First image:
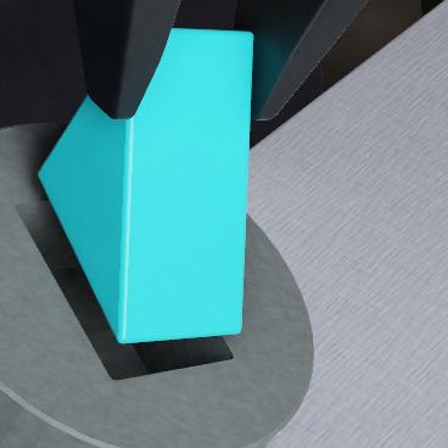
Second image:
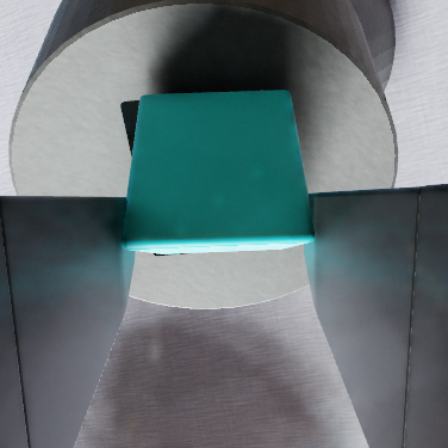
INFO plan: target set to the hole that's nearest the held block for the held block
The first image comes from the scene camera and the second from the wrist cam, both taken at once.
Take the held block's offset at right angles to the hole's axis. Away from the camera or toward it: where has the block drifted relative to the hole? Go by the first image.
Away from it
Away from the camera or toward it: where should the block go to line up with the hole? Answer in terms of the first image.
Toward it
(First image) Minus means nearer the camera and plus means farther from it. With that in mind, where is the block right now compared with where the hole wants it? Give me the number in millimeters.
+4.7 mm
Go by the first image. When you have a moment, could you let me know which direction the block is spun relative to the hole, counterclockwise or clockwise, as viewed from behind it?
Clockwise
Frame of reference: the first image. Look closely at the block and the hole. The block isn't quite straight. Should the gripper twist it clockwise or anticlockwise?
anticlockwise
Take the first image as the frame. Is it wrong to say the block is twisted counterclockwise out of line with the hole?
Yes
